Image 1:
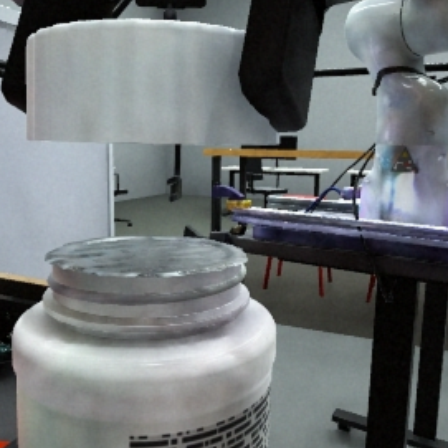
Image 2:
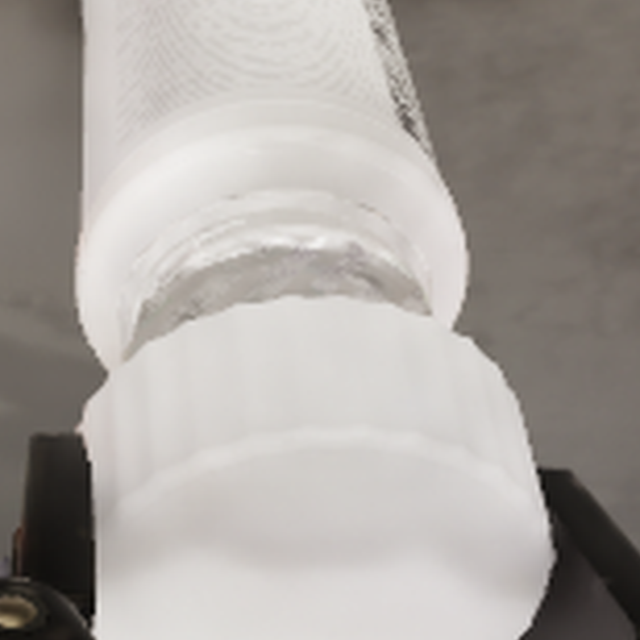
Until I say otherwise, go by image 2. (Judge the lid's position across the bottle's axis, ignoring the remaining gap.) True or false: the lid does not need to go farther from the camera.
False
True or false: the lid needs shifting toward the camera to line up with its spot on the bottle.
False
